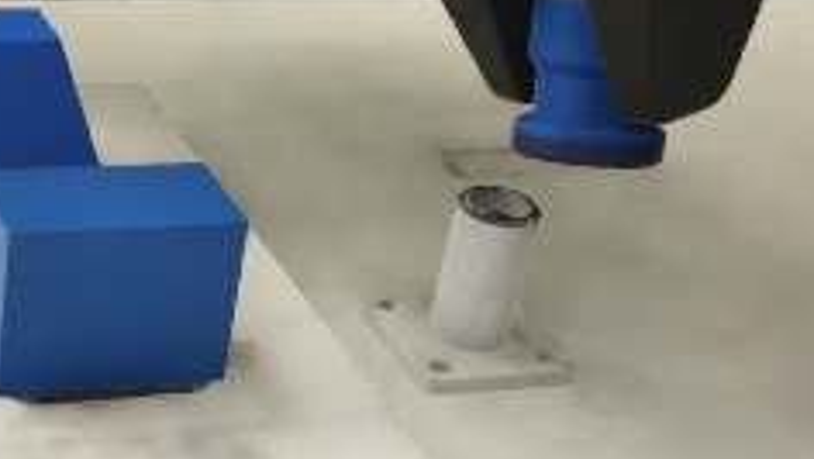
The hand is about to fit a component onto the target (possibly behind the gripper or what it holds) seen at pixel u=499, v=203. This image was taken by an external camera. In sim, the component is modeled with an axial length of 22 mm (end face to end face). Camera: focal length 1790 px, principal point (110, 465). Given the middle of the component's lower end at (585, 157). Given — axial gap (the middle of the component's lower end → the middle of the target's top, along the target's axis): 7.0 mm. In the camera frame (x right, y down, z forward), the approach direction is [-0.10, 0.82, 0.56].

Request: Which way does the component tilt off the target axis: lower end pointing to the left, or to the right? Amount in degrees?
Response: 7° right
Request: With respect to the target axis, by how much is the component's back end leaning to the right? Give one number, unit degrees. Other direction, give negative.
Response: -7
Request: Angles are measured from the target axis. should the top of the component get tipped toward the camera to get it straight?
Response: yes
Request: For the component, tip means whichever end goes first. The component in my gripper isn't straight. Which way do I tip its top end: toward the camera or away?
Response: Toward the camera.
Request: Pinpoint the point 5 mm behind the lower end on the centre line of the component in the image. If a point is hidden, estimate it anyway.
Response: (592, 104)
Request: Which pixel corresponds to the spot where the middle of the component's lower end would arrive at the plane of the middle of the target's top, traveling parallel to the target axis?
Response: (567, 222)
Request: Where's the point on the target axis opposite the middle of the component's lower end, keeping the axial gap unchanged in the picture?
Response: (515, 138)
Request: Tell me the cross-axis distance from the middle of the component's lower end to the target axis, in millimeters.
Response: 6.9
